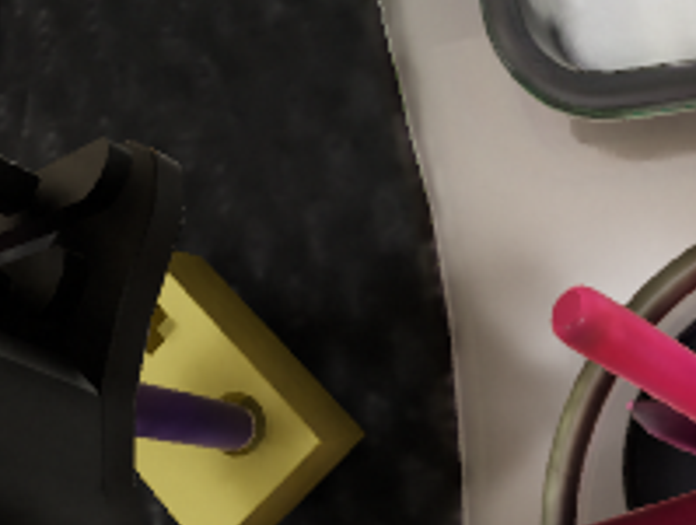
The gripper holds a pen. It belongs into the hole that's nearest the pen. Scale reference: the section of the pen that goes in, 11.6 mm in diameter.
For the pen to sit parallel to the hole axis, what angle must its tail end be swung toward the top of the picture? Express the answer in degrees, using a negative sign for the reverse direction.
-8
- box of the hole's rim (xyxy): [207, 391, 265, 456]
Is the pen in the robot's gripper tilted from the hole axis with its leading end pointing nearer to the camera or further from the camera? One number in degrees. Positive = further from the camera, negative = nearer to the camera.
-2
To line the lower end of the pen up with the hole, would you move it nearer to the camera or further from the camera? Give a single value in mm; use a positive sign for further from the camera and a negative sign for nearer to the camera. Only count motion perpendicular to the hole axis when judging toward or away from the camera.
3
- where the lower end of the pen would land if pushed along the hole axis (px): (246, 427)
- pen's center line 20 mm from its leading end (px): (195, 420)
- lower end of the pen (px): (239, 428)
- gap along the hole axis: 4 mm
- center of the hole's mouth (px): (236, 424)
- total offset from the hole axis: 3 mm
